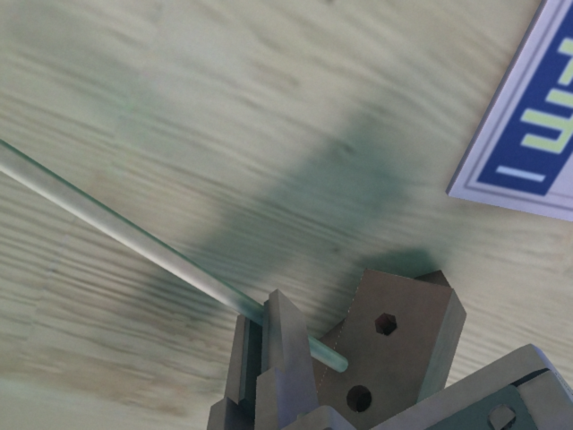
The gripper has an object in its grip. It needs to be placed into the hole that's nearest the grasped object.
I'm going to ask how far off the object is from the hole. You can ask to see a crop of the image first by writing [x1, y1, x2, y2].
[280, 310, 400, 430]
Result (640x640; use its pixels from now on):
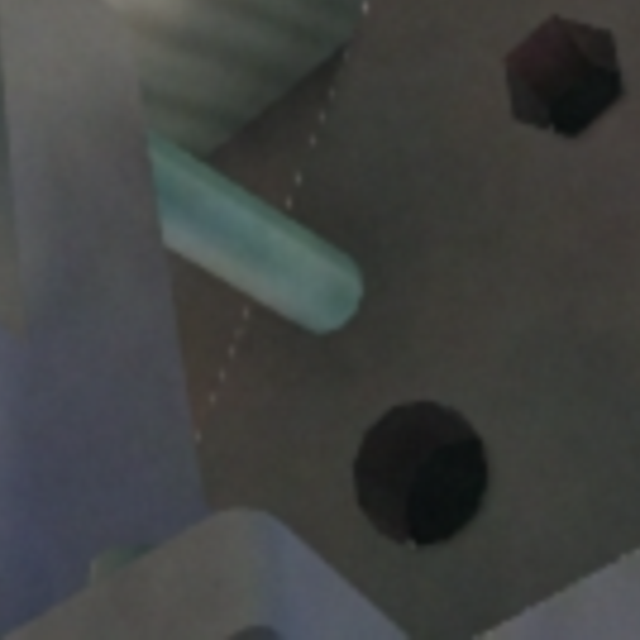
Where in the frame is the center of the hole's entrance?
(420, 472)
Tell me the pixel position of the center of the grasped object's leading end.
(331, 295)
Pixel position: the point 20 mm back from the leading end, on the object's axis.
(184, 204)
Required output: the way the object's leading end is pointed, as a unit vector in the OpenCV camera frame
[0.60, 0.50, 0.62]
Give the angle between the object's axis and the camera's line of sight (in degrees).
38°
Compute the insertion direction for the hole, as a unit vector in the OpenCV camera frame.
[0.44, 0.50, 0.75]
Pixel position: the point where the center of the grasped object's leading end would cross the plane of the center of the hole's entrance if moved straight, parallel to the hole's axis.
(386, 338)
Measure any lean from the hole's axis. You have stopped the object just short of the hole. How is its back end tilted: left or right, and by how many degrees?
Left, 11°
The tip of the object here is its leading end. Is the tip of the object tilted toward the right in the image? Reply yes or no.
yes
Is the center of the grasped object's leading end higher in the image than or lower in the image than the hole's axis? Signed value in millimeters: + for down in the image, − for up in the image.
-10.8
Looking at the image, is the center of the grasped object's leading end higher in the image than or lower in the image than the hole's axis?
higher
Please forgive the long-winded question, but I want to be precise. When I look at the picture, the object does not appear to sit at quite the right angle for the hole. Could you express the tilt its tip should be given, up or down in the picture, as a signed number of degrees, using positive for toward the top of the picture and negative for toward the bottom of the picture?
+4°
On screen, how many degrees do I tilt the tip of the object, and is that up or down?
4°, up
